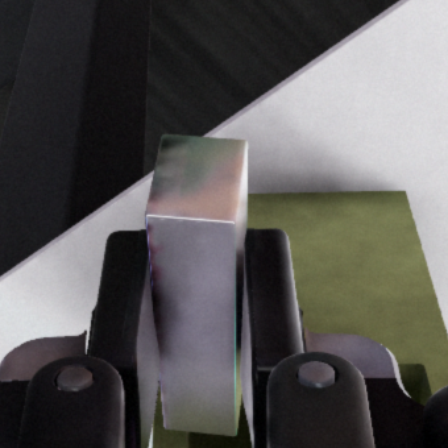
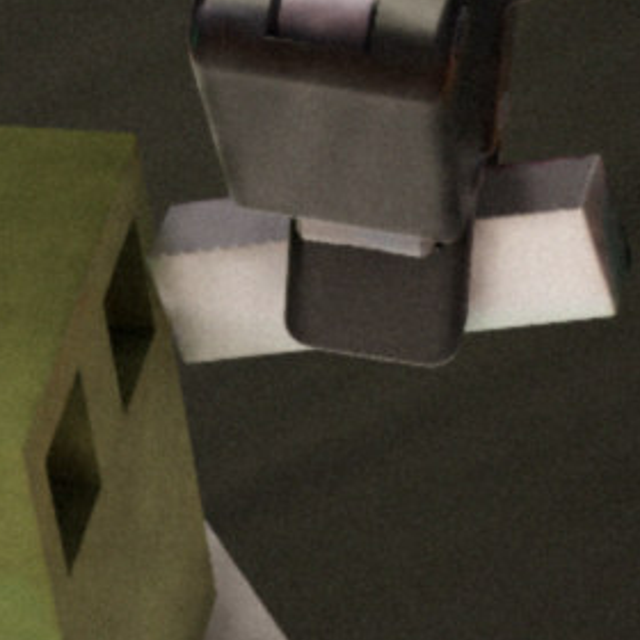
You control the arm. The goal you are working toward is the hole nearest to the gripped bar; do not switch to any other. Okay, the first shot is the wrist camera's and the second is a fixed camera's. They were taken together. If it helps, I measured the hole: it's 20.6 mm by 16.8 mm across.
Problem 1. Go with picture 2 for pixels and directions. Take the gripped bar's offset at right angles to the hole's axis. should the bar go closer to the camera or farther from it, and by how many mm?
closer to the camera, 2 mm
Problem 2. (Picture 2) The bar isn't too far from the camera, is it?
Yes, it is.
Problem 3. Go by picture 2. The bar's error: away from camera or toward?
Away from the camera.
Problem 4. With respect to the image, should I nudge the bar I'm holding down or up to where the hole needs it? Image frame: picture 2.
down
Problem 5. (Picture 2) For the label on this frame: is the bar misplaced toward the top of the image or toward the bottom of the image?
Top
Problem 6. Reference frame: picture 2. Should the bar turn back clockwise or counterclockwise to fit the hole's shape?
counterclockwise
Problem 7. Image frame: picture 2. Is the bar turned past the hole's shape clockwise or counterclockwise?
clockwise
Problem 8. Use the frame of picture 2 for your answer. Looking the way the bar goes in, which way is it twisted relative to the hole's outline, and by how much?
Clockwise, 8°
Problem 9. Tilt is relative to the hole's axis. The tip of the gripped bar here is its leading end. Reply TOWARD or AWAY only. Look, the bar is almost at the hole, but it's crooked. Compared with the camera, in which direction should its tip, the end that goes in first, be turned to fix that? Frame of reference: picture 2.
TOWARD
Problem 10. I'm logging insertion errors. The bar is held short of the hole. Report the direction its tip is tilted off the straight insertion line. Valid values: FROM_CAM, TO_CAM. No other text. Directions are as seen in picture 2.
FROM_CAM
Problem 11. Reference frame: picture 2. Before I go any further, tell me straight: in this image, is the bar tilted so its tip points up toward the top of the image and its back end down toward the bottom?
No
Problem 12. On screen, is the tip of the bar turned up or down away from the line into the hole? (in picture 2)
down
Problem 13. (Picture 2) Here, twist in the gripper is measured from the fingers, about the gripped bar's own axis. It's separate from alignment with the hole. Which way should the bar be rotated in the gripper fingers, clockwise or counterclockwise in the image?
Counterclockwise
